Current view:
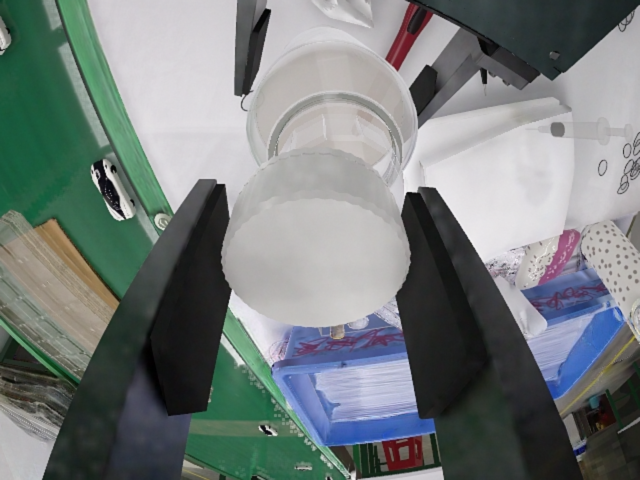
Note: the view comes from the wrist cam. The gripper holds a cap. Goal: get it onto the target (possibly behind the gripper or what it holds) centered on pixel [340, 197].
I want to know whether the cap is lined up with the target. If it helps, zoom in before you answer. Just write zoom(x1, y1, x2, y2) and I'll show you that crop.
zoom(140, 40, 430, 330)
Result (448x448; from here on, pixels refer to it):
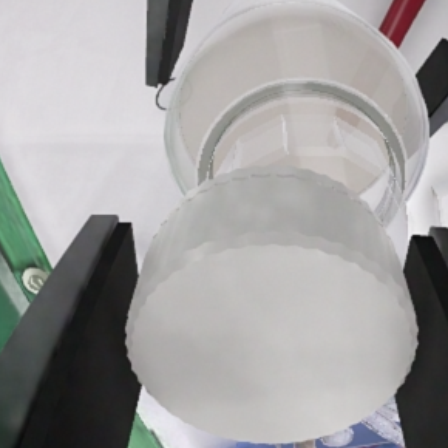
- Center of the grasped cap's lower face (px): (271,277)
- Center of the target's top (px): (310,243)
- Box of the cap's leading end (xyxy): [150, 163, 393, 362]
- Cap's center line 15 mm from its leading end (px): (271,344)
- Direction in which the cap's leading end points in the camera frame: [-0.01, -0.65, 0.76]
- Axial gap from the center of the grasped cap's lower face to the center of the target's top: 2.6 mm
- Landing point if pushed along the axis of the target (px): (271,267)

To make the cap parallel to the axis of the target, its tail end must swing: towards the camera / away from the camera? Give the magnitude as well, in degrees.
Towards, 0.6°

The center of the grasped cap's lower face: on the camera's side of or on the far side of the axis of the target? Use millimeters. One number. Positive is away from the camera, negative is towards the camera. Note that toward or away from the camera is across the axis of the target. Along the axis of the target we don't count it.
4.1

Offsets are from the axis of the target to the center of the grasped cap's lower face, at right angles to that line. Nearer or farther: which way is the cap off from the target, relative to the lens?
Farther
